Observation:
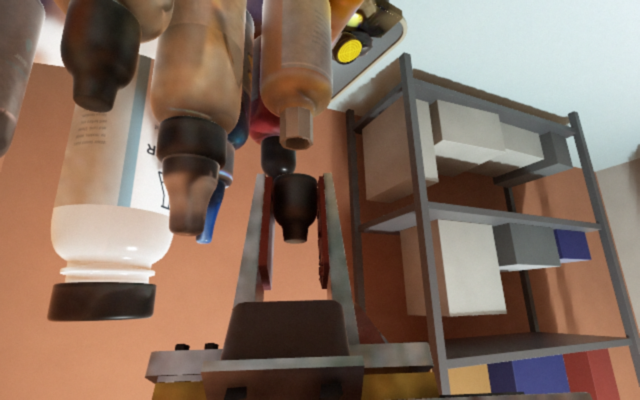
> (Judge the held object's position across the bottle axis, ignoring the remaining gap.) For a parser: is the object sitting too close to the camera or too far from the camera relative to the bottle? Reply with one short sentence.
It is too far from the camera.

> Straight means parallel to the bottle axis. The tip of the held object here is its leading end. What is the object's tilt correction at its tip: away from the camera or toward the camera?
The tip needs 3° toward the camera.

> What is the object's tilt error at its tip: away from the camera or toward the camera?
The tip is off by 3° away from the camera.

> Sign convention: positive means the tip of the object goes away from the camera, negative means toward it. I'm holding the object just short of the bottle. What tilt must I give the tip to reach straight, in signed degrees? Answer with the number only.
-3
